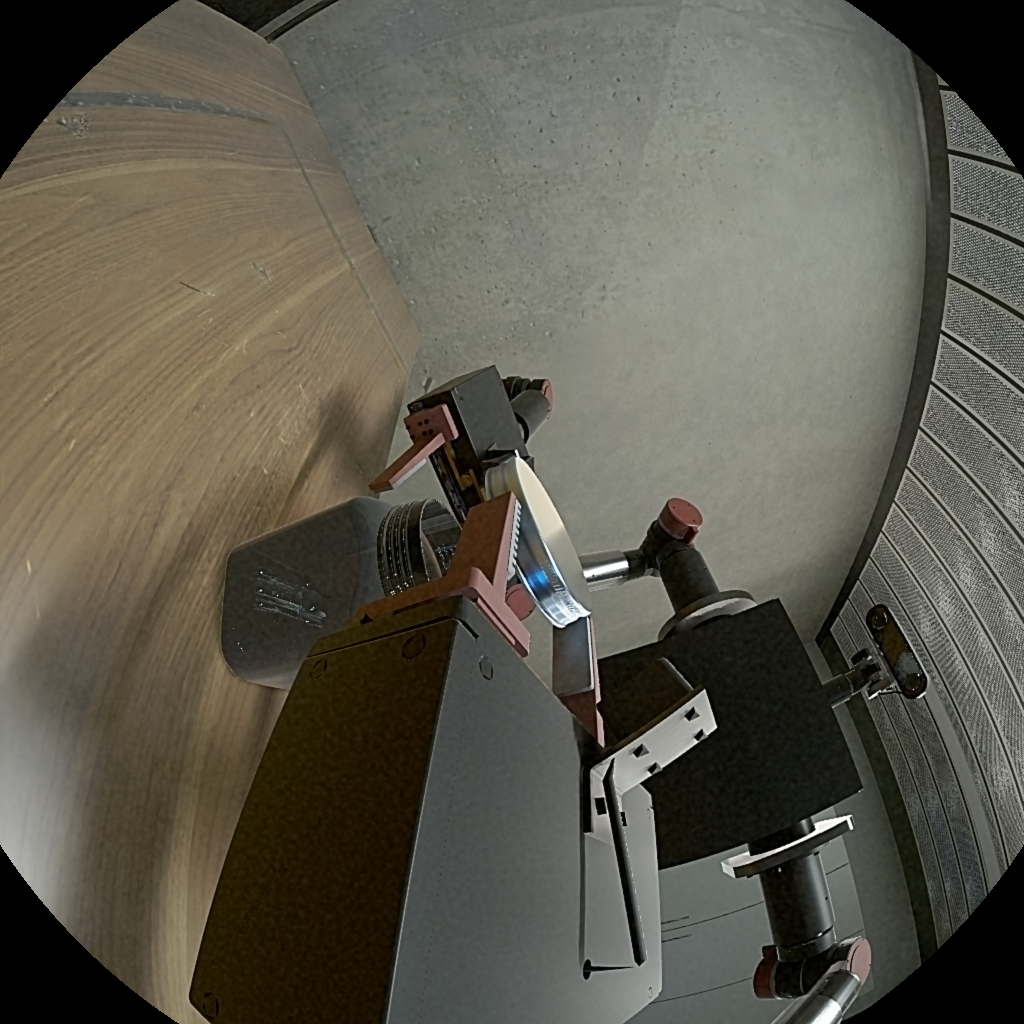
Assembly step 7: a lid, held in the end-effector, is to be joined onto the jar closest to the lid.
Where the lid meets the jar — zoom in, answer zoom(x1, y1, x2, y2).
zoom(340, 320, 690, 670)
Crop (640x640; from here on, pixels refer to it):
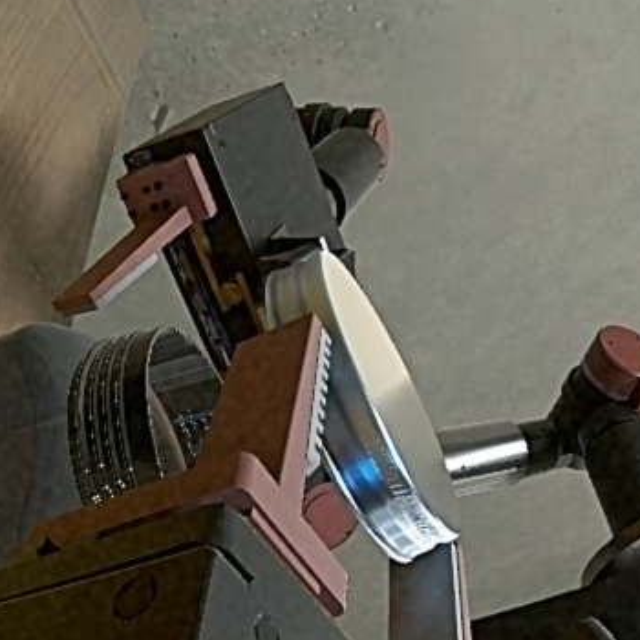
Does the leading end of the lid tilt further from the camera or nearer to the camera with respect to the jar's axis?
Further
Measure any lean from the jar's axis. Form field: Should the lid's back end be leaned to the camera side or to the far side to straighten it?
The back end should be leaned 4° to the far side.
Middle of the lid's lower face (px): (343, 417)
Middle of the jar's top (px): (211, 456)
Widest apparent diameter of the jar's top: 280 px
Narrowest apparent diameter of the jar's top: 90 px
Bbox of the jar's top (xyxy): [145, 323, 263, 591]
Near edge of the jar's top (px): (160, 471)
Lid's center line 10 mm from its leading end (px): (377, 401)
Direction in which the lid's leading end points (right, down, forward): [-0.88, 0.43, 0.21]
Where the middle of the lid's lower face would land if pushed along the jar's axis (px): (211, 457)
